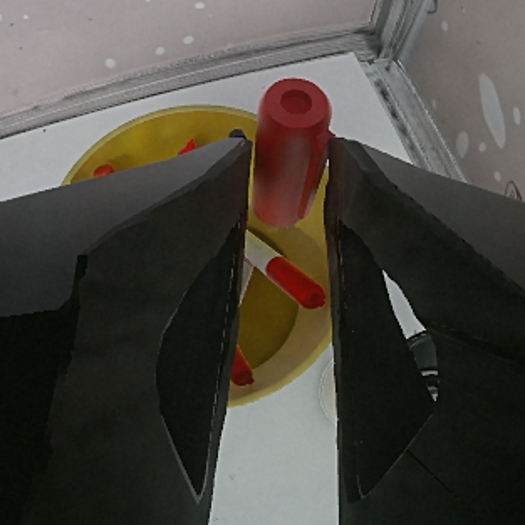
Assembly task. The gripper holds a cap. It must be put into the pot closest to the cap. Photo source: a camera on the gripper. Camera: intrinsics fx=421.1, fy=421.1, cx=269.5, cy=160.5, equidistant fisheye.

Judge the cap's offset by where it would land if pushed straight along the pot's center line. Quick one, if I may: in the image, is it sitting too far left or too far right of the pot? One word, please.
right

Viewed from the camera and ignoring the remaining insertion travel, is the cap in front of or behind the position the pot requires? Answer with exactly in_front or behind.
in_front

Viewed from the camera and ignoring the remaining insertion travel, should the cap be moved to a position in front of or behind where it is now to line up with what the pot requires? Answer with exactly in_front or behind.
behind

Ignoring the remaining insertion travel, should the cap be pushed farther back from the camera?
Yes.

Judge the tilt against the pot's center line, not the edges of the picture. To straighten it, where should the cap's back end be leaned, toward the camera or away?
It should be leaned toward the camera.

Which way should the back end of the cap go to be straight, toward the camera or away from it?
Toward the camera, by 3°.

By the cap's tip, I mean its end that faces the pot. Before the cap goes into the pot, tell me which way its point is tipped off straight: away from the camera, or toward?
Toward
